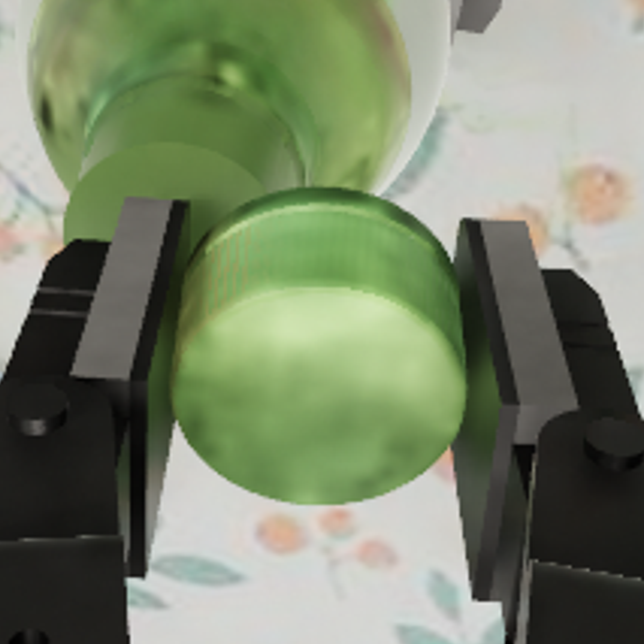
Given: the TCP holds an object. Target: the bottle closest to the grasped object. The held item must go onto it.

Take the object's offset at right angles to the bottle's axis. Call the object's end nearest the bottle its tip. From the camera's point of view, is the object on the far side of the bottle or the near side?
The far side
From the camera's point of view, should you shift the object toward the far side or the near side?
The near side
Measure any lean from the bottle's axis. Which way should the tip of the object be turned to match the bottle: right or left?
Right
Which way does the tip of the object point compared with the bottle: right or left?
Left
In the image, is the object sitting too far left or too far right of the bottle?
Right
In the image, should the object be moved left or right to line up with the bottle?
Left
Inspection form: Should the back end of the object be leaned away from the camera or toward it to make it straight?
The back end should be leaned 3° toward the camera.
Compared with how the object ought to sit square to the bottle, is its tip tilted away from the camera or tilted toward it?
Toward it
